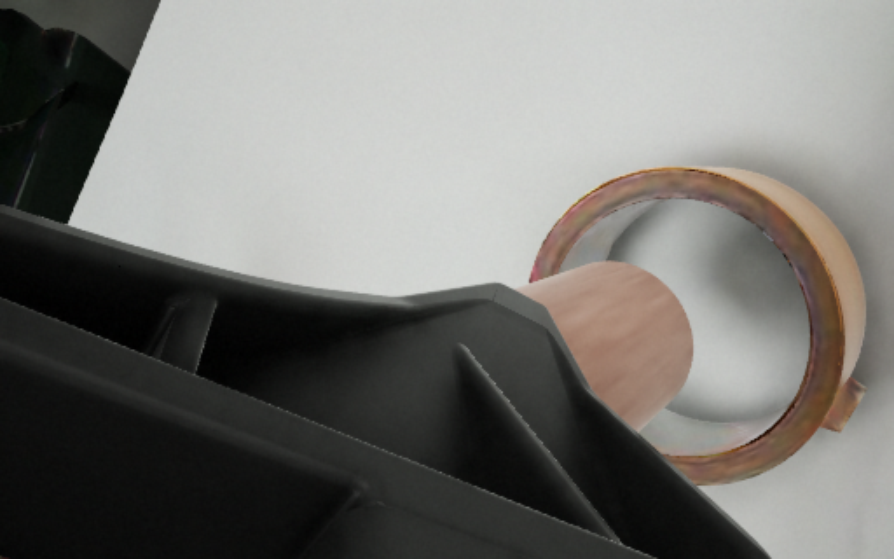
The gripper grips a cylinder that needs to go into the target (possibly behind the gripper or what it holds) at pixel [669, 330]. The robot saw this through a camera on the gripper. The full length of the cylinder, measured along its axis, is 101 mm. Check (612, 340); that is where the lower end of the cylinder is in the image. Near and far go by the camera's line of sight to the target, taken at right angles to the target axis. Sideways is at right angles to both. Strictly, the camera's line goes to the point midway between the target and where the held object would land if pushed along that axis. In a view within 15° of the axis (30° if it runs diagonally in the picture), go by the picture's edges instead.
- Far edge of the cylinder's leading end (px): (551, 374)
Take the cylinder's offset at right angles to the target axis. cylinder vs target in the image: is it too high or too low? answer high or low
high
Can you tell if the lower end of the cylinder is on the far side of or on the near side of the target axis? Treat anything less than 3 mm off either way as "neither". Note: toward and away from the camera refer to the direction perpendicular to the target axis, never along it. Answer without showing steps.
Far side
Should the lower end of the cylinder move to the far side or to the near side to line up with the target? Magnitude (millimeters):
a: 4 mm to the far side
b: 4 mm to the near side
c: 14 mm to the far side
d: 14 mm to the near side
b
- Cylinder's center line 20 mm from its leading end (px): (584, 357)
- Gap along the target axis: 28 mm
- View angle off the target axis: 21°
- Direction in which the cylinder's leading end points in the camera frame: [0.53, -0.14, 0.84]
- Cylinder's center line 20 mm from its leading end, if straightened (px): (582, 355)
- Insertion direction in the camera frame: [0.55, -0.12, 0.83]
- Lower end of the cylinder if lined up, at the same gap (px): (636, 349)
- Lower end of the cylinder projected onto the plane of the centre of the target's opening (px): (648, 322)
